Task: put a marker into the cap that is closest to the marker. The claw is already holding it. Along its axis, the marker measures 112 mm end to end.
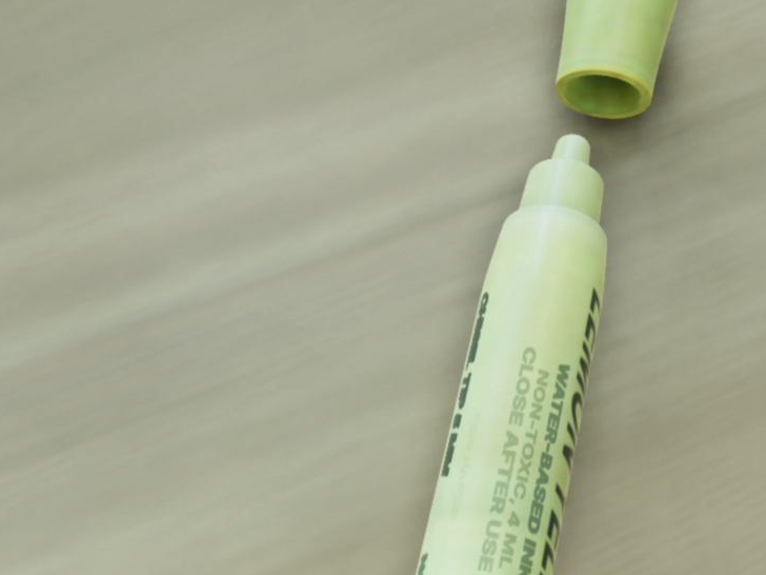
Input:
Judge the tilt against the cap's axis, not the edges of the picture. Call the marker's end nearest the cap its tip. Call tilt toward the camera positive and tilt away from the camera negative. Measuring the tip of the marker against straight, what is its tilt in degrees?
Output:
-13°
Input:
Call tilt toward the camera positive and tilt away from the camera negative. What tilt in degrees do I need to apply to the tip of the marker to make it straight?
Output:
+13°
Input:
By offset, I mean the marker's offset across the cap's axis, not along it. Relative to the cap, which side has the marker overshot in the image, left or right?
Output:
Left
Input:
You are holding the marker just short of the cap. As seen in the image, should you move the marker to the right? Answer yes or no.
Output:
Yes
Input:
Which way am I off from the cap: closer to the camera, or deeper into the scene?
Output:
Closer to the camera.
